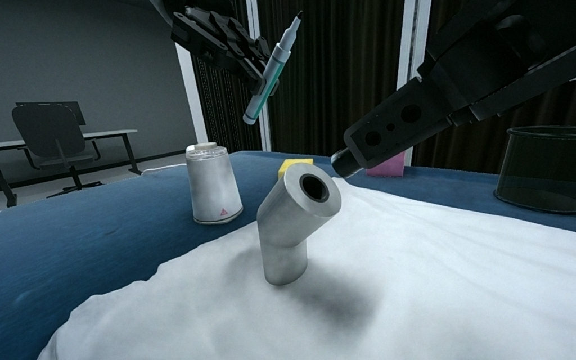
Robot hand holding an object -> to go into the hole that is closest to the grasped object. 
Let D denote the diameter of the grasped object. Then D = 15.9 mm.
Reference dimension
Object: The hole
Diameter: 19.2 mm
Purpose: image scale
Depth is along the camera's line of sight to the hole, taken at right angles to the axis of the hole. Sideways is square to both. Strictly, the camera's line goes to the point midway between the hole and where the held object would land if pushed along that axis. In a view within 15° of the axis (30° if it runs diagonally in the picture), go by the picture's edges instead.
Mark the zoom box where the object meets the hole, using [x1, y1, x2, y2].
[270, 130, 370, 230]
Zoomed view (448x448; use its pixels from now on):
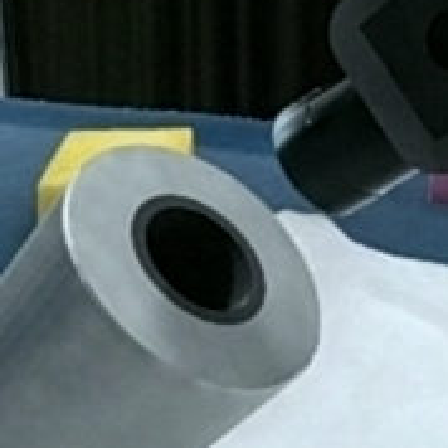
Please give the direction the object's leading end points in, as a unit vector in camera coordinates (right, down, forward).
[-0.58, 0.42, 0.70]
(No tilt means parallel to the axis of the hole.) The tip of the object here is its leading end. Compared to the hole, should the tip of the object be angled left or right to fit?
Right.
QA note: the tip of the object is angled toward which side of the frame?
Left
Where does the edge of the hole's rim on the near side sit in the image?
(170, 286)
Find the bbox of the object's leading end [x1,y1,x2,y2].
[271, 110, 356, 216]
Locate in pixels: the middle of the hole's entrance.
(200, 257)
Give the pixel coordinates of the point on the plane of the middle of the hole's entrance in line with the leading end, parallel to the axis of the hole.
(210, 269)
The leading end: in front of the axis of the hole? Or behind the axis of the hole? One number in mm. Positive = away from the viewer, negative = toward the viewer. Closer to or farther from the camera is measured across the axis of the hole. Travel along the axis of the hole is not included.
-0.5
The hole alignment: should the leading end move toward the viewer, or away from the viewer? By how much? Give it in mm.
away, 0.5 mm
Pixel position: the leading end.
(314, 162)
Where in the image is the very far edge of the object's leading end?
(336, 140)
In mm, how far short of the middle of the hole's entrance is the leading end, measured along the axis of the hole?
25.5 mm
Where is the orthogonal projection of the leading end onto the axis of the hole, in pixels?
(302, 149)
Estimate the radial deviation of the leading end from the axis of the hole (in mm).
2.5 mm
